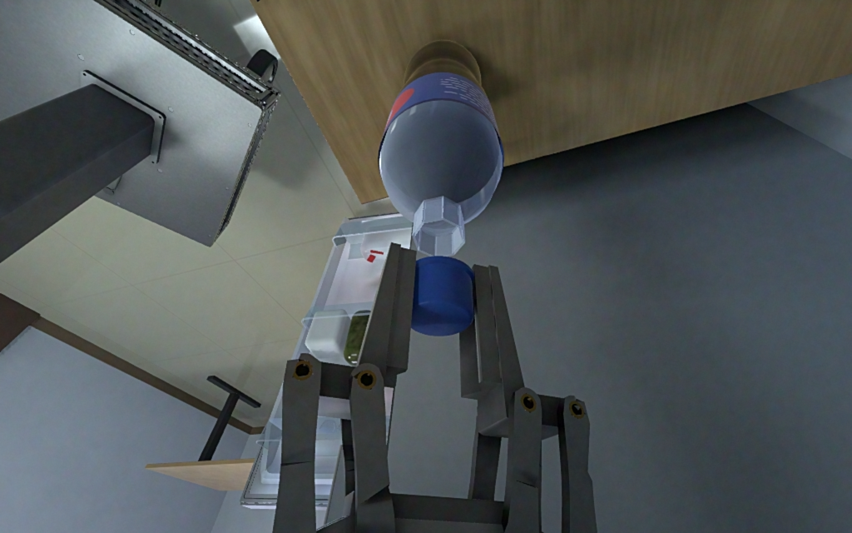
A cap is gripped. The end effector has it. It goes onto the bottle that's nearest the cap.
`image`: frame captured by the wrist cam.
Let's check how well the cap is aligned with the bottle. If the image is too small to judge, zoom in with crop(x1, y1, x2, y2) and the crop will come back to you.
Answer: crop(360, 170, 510, 320)
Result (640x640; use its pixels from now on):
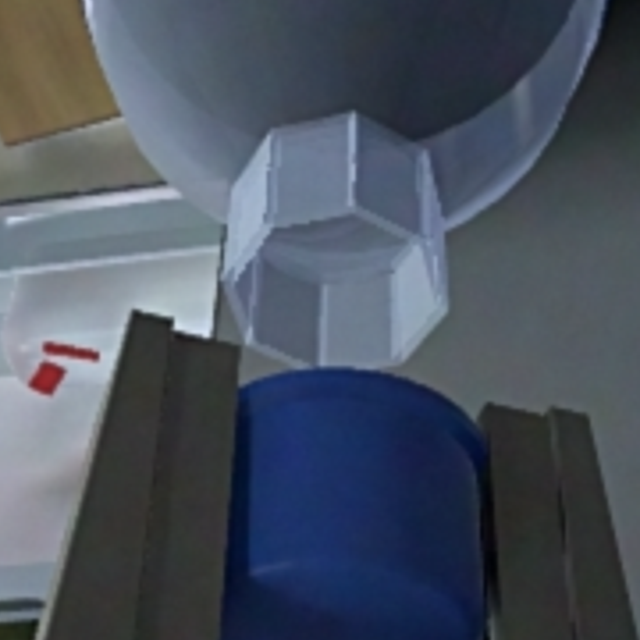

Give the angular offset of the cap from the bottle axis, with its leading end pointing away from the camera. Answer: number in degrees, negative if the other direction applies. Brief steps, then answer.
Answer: If it were straight, the cap would be seen about 47° from end-on
It's seen about 53° from end-on
Its tail end leans 53 - 47 = 6° away from the camera, so its leading end points toward the camera
Answer: -6

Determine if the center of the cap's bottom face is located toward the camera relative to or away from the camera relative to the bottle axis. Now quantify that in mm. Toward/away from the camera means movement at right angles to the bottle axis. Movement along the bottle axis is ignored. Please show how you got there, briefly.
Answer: Leading end at [335, 466], bottle at [336, 296]
Gap along the axis ≈ 24.6 mm
Pushed straight on, it lands at [338, 320]
Its miss has a component of 24.2 px away from the camera
Scale that way ≈ 6.16 px/mm
Offset = 24.2 / 6.16 = 3.9 mm
Answer: away, 3.9 mm
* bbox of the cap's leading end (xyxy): [184, 367, 489, 550]
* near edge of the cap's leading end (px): [337, 366]
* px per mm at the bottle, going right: 8.2
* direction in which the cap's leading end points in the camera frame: [0.04, -0.78, 0.63]
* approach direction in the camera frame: [0.04, -0.71, 0.70]
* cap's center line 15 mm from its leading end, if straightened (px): [333, 572]
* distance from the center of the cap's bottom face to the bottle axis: 3.9 mm
